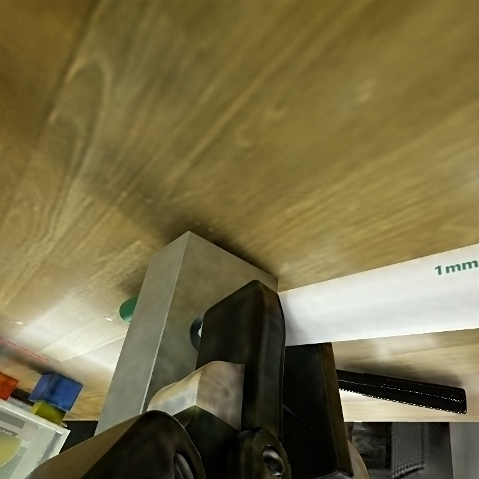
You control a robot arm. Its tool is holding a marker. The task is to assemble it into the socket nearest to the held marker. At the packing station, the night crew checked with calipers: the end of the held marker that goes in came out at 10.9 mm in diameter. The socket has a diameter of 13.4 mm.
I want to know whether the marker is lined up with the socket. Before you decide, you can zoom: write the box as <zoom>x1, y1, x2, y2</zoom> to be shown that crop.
<zoom>150, 280, 250, 380</zoom>
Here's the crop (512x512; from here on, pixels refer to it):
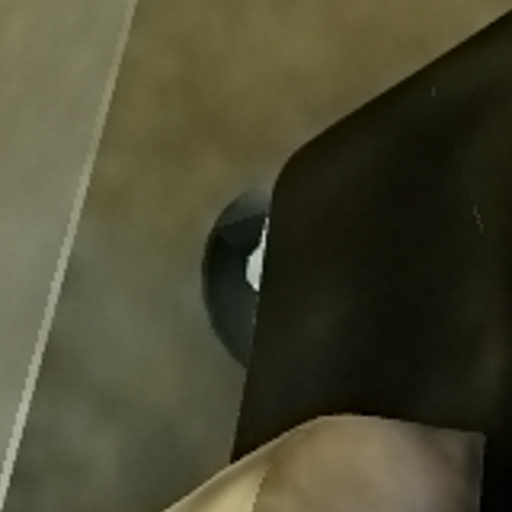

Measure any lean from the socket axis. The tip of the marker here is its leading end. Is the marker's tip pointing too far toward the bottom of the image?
No

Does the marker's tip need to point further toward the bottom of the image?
Yes

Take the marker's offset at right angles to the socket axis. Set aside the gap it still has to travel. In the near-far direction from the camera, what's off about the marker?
It's too near the camera.

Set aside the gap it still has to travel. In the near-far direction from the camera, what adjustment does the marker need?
Move it farther from the camera.
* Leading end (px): (256, 271)
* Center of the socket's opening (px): (285, 281)
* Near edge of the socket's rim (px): (204, 305)
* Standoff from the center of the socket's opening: 0.2 cm
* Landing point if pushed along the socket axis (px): (236, 277)
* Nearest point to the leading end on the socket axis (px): (305, 275)
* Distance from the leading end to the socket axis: 0.4 cm
